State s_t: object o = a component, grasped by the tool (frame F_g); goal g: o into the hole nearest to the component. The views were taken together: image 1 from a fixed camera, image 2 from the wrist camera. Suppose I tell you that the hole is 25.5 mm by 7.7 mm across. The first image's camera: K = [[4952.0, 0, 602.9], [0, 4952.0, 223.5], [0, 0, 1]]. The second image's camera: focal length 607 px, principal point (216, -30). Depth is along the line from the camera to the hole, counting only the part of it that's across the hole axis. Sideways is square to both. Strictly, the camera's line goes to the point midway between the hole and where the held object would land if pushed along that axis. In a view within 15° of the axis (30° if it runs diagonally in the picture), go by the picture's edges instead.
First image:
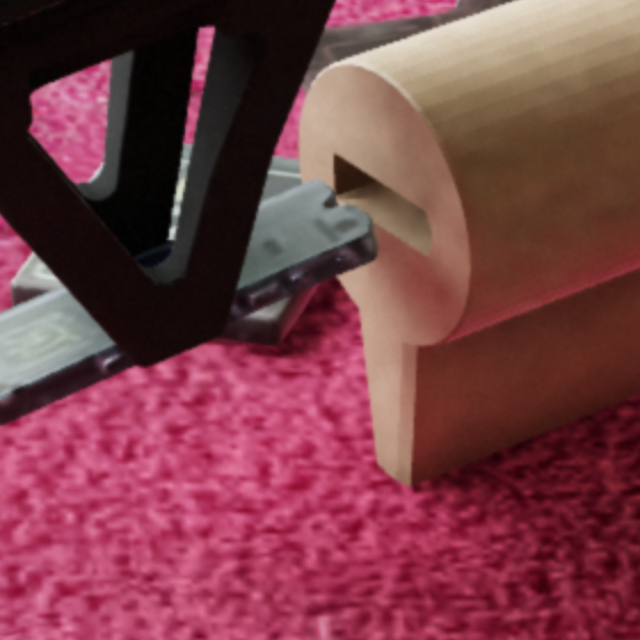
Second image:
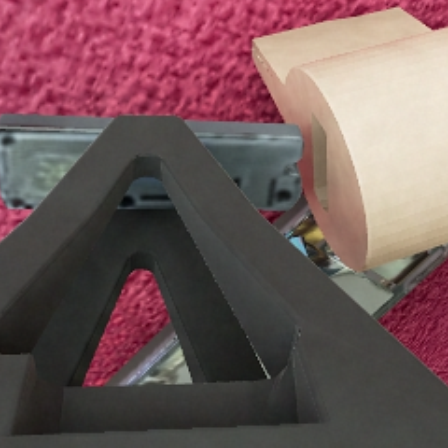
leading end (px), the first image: (358, 212)
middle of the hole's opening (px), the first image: (382, 205)
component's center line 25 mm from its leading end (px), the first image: (209, 277)
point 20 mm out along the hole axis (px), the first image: (272, 245)
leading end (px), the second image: (302, 169)
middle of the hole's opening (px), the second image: (319, 165)
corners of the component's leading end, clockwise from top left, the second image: (306, 129), (311, 142), (299, 208), (295, 193)
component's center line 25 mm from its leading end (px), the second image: (191, 167)
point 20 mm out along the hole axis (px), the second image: (235, 189)
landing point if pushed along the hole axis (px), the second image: (320, 163)
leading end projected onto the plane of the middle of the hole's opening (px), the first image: (380, 203)
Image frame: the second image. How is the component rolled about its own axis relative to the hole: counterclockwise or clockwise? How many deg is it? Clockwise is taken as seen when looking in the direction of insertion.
3° counterclockwise
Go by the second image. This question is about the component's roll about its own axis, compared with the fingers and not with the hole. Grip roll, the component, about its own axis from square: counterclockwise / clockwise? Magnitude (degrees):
4° counterclockwise
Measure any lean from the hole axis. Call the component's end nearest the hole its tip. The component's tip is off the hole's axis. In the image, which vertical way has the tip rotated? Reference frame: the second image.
Down
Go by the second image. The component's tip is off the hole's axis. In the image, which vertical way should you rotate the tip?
Up
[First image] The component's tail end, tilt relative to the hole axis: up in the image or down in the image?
down
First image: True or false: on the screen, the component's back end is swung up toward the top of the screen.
False
